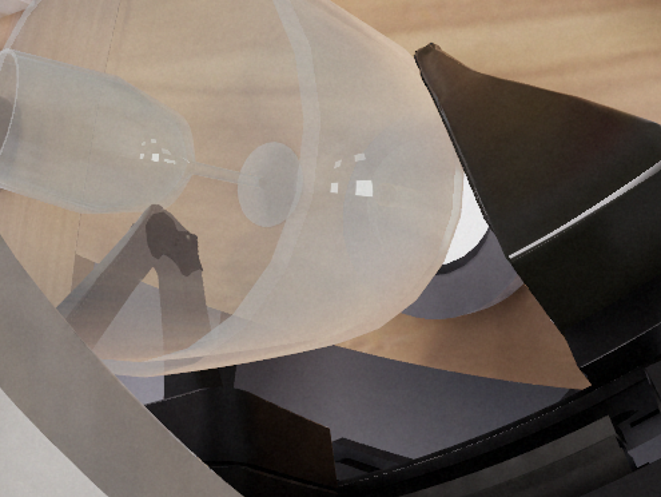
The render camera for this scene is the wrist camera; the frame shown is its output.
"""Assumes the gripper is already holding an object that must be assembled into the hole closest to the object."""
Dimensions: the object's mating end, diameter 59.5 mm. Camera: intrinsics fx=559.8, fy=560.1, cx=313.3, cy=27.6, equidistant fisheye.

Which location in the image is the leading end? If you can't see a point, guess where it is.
[429, 201]

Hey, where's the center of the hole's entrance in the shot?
[432, 211]

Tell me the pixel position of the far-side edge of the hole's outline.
[378, 201]

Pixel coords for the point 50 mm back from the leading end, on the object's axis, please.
[400, 197]

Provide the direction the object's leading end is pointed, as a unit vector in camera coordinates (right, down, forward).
[0.40, 0.32, 0.86]

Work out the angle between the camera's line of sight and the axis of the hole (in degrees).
26°

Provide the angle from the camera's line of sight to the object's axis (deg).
12°

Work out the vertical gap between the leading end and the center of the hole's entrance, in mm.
28 mm

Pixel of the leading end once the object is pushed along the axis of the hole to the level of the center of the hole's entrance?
[452, 205]

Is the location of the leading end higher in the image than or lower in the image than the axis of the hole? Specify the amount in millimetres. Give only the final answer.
Higher, 5 mm

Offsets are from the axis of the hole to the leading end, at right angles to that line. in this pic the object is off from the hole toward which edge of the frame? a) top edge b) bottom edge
a

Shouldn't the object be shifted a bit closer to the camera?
No

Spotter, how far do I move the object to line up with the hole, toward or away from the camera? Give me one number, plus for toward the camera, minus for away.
-10 mm

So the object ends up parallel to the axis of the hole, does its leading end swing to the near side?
Yes

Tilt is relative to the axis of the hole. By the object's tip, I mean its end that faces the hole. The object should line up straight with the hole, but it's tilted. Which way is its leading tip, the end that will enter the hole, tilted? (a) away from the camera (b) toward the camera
a

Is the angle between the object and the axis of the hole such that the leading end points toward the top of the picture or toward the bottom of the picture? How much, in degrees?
Up, 1°

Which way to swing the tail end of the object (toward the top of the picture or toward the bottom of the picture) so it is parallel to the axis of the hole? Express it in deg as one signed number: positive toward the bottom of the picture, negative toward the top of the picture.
-1

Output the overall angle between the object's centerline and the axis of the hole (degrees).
14°
